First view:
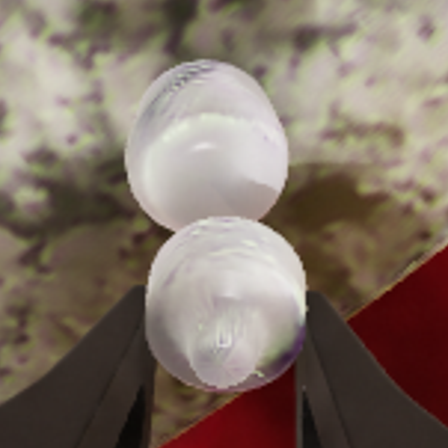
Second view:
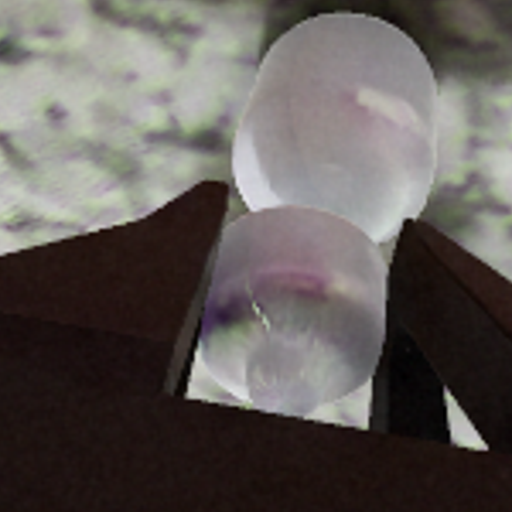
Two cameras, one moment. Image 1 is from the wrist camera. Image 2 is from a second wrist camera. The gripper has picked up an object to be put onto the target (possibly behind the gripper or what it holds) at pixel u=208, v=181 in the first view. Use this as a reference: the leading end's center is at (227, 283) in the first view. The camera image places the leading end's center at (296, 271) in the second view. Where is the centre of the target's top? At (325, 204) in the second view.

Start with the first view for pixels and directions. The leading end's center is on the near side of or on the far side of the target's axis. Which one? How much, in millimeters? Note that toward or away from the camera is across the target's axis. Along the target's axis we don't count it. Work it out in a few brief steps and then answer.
The first view: leading end at (227, 283), target at (208, 181)
The second view: leading end at (296, 271), target at (325, 204)
Let g be the gap along the axis, d the offset away from the first view's camera, and s the offset to the right in the first view
s ≈ 1.7 mm
In the first view it looks 15.3 mm out along the axis: 0.39 g + 0.92 d - 0.01 s = 15.3
In the second view it looks 8.8 mm out along the axis: 0.64 g - 0.77 d + 0.02 s = 8.8
Solving: g = 22.3 mm, d = 7.2 mm
Answer: far side, 7.2 mm
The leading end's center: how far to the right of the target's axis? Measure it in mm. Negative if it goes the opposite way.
1.7
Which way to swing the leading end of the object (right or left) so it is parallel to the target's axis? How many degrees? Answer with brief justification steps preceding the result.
Leading end at (227, 283)
20 mm back along its center line: (222, 361)
If it were straight, that would be at (235, 361)
The difference has a component of 12.8 px left
At about 8.01 px/mm, that's 12.8 / 8.01 = 1.6 mm
Its back end leans asin(1.6 / 20) = 5° that way, so its leading end points right
Answer: left, 5°
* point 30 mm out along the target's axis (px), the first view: (214, 266)
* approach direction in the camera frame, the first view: [-0.07, -0.25, 0.97]
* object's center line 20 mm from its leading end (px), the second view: (285, 395)
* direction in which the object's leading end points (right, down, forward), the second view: [0.02, -0.57, 0.82]
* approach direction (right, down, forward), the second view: [0.10, -0.55, 0.83]
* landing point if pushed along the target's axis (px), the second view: (319, 162)
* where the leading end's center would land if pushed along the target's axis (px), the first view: (221, 218)
